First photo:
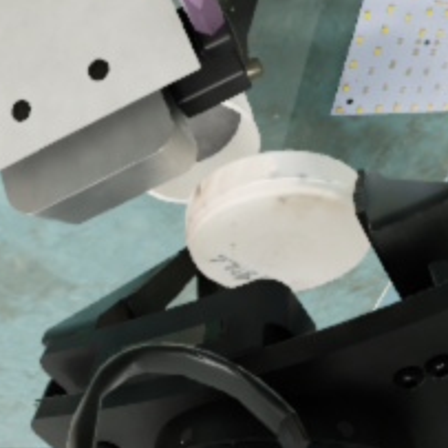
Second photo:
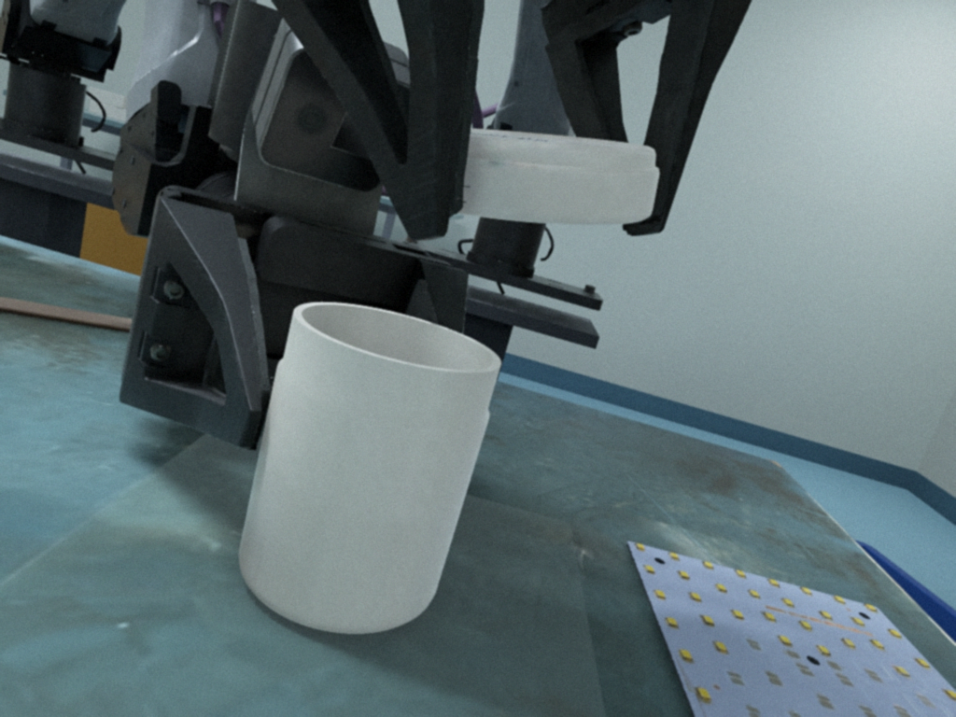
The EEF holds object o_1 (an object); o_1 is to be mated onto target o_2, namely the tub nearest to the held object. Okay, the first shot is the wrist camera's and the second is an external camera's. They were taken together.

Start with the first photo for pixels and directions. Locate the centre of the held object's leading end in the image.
(278, 212)
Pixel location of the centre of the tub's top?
(194, 154)
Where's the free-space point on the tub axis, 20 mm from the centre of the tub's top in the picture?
(204, 189)
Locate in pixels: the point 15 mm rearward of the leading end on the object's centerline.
(283, 248)
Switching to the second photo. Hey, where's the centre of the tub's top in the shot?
(400, 334)
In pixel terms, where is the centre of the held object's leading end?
(523, 202)
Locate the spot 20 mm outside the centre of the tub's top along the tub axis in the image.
(419, 257)
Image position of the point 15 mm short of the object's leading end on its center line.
(529, 139)
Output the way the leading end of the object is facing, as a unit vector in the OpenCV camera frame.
[-0.08, 0.93, 0.35]
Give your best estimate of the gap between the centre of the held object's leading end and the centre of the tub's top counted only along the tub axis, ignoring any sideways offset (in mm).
39.4 mm
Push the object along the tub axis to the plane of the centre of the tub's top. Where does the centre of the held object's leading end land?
(480, 351)
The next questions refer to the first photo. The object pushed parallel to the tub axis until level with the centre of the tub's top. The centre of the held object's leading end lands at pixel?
(247, 141)
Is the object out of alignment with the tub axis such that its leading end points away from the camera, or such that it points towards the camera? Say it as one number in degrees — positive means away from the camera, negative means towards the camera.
-2.5
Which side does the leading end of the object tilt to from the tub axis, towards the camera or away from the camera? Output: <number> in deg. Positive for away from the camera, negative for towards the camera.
-2.5
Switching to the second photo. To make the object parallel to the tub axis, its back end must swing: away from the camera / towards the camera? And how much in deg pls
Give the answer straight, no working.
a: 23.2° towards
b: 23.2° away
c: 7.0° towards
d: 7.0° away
d
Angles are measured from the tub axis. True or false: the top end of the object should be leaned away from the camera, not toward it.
True
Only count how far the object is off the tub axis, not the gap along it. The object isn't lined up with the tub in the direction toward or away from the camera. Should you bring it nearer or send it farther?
Nearer
